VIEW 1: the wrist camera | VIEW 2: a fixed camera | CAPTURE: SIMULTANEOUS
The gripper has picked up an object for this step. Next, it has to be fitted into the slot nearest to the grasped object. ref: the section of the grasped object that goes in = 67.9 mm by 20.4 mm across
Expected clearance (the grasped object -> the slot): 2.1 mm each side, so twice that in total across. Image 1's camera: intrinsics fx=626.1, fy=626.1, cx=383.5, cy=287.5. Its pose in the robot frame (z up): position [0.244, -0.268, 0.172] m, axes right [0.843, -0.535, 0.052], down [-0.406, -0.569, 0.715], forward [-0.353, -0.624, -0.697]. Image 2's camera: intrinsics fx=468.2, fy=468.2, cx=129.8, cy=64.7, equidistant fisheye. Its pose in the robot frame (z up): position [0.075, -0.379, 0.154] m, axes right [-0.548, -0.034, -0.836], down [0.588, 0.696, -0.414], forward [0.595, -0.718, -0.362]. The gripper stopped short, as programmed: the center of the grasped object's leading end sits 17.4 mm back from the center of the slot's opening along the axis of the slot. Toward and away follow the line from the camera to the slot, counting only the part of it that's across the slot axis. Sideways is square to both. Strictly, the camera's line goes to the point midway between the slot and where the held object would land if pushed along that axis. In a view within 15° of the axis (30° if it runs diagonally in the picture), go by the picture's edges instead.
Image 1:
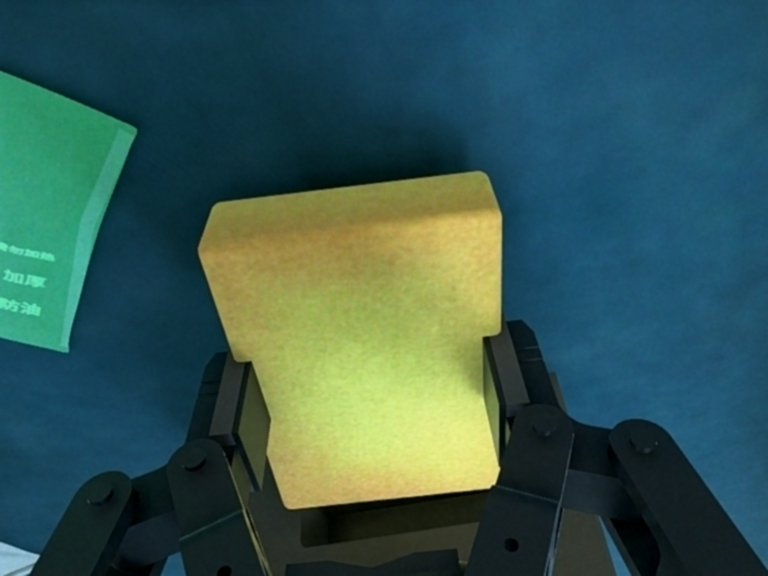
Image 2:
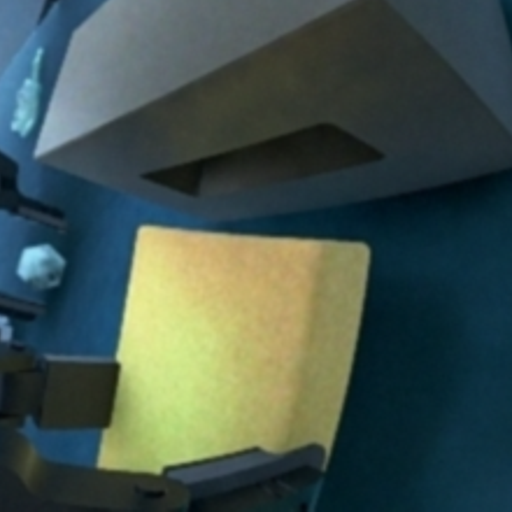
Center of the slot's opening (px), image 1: x=402, y=497
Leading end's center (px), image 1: x=390, y=473
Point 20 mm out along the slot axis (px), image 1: x=389, y=469
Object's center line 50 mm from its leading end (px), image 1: x=369, y=363
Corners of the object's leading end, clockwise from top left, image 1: x=290, y=458, x=489, y=437, x=500, y=489, x=285, y=512
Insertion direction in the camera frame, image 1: [0.23, 0.67, 0.71]
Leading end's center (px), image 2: x=237, y=235
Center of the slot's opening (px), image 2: x=246, y=170
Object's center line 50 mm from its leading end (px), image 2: x=207, y=420
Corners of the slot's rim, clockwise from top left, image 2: x=135, y=175, x=328, y=120, x=390, y=157, x=197, y=198
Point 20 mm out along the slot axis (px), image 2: x=235, y=245
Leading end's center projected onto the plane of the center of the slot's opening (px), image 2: x=246, y=170
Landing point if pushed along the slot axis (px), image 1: x=401, y=497

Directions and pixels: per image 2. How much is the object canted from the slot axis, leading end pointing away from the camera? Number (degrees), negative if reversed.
-10

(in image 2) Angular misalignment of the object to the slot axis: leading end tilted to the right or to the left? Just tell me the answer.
Left

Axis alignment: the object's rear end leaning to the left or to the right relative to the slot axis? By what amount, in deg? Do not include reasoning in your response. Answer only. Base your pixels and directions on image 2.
Right, 2°
